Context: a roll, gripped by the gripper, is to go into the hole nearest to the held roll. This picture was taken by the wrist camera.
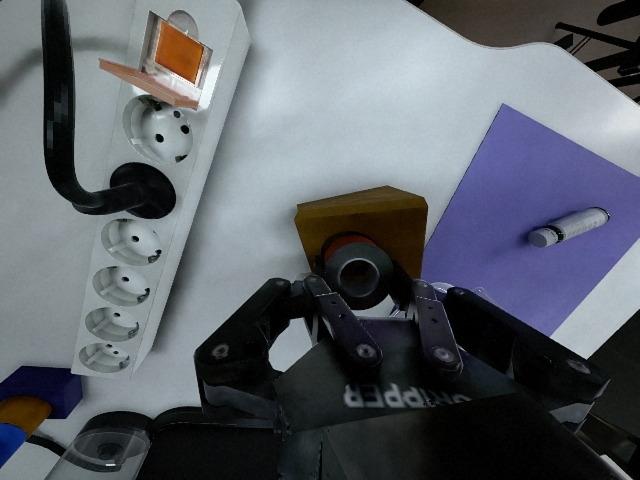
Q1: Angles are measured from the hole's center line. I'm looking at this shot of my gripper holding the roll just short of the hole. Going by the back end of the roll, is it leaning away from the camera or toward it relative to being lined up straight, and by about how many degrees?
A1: Toward the camera, 27°

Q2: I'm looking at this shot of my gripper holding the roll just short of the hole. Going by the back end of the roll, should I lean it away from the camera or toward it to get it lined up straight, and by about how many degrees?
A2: Away from the camera, 27°

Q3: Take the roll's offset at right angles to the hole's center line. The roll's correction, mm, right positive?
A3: -3.1 mm

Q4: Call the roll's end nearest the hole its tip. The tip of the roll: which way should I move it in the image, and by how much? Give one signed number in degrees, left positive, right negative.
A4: -10°

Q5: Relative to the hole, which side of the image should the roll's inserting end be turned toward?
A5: Right
